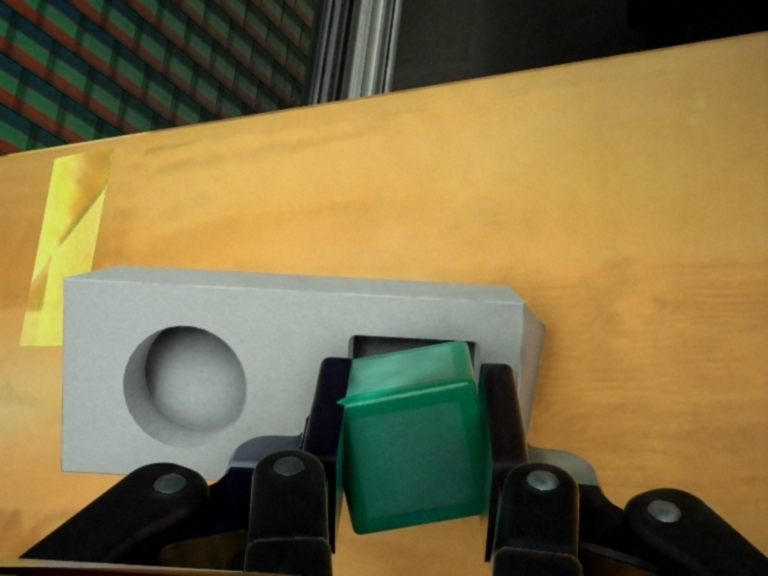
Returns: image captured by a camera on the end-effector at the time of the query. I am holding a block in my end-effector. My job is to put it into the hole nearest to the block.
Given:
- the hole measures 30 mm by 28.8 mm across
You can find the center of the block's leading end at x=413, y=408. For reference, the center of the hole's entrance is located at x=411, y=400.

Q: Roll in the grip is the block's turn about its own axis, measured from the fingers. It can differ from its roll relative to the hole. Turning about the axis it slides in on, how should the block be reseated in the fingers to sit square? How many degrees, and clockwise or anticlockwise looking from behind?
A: 14 degrees clockwise
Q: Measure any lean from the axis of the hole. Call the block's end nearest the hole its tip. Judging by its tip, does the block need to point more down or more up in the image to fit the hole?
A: down
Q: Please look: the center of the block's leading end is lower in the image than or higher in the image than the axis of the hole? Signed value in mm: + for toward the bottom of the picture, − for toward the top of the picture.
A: -0.1
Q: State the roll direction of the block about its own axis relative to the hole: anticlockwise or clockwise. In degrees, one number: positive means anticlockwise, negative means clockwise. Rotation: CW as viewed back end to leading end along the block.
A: 14
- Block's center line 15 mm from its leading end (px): x=413, y=433
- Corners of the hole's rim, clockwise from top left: x=348, y=334, x=480, y=341, x=473, y=465, x=343, y=457
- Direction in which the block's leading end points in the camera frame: [0.03, -0.21, 0.98]
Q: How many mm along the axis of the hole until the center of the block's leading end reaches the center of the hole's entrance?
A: Can't tell exactly when looking along the axis: probably 3 to 25 mm. A side view would help.
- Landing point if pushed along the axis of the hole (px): x=413, y=400
